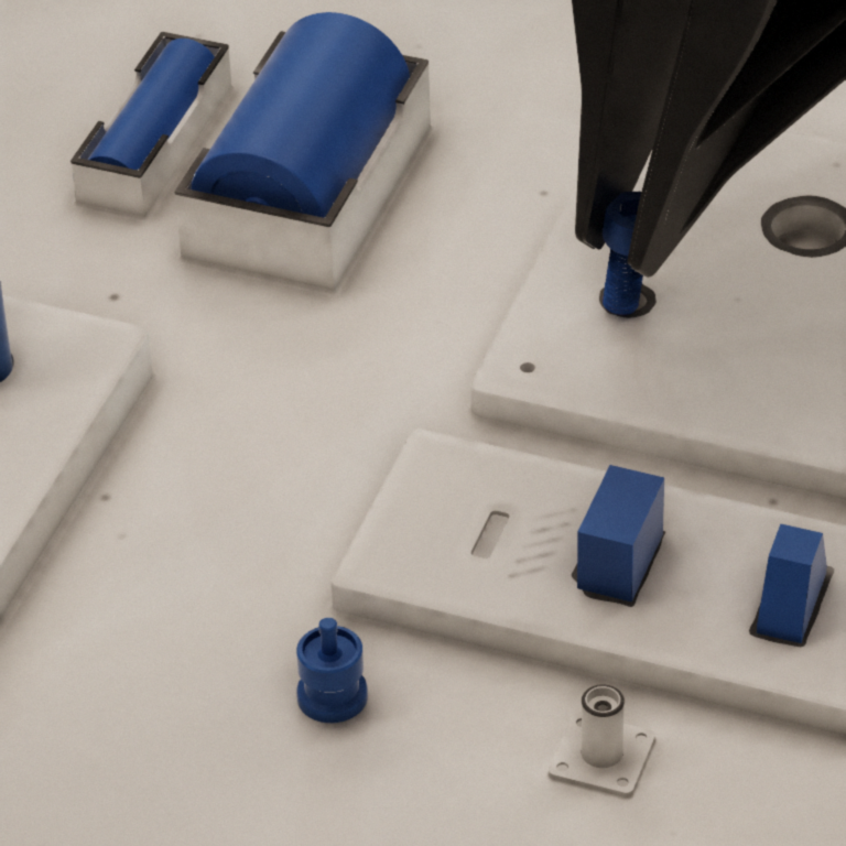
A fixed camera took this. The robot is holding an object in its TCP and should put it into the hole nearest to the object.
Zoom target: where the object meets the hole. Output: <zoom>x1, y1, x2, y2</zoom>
<zoom>530, 180, 710, 360</zoom>
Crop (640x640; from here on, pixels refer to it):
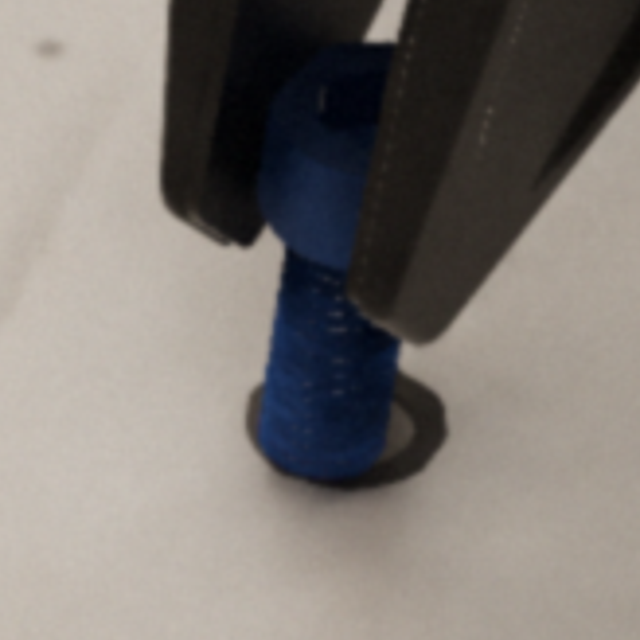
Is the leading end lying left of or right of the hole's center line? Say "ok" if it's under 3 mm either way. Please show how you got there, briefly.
Leading end at (320, 443), hole at (346, 422)
Gap along the axis ≈ 1.1 mm
Pushed straight in, it lands at (320, 456)
Its miss has a component of 25.3 px left
Scale that way ≈ 15.8 px/mm
Offset = 25.3 / 15.8 = 1.6 mm
Answer: ok
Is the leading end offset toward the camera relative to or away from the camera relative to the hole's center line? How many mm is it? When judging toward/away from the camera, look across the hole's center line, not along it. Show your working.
Leading end at (320, 443), hole at (346, 422)
Gap along the axis ≈ 1.1 mm
Pushed straight in, it lands at (320, 456)
Its miss has a component of 33.5 px toward the camera
Scale that way ≈ 10.27 px/mm
Offset = 33.5 / 10.27 = 3.3 mm
Answer: 3.3 mm toward
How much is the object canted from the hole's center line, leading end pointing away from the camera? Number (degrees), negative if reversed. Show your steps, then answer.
If it were straight, the object would be seen about 49° from end-on
It's seen about 46° from end-on
Its top leans 49 - 46 = 3° toward the camera, so its leading end points away from the camera
Answer: 3
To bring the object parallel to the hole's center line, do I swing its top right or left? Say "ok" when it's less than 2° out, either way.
left
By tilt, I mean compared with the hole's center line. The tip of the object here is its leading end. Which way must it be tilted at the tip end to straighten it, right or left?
right
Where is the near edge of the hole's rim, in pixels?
(345, 468)
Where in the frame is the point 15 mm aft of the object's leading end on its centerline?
(346, 271)
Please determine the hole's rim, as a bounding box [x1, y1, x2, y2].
[276, 378, 415, 468]
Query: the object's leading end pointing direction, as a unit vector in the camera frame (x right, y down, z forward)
[-0.07, 0.69, 0.72]
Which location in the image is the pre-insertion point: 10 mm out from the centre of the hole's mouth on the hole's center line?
(348, 302)
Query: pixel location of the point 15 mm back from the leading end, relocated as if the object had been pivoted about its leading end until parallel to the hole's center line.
(323, 260)
